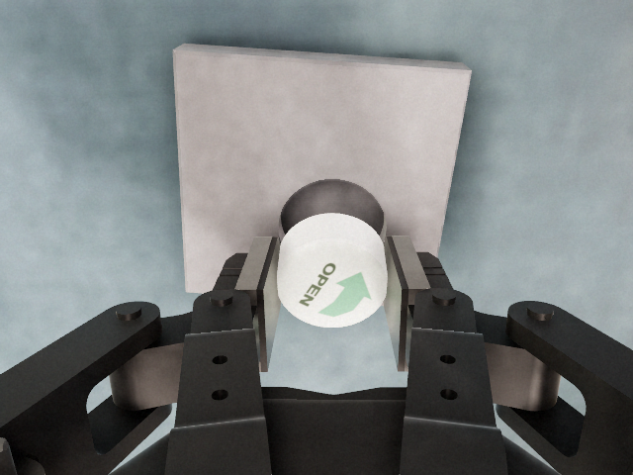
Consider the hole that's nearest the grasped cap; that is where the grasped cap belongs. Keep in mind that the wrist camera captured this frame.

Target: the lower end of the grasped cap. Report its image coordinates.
[331, 258]
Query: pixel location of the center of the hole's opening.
[332, 229]
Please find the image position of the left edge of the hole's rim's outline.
[278, 229]
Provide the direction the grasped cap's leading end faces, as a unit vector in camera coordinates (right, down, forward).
[0.02, -0.56, 0.83]
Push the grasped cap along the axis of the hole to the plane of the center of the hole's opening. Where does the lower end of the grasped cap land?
[331, 247]
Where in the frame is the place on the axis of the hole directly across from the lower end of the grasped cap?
[331, 240]
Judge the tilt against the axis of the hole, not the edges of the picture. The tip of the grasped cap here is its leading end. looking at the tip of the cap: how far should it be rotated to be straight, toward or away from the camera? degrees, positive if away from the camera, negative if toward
+7°
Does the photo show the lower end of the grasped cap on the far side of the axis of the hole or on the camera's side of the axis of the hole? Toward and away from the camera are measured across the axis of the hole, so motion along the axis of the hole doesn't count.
far side
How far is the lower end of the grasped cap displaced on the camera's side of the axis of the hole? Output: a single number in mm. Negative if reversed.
-6.2
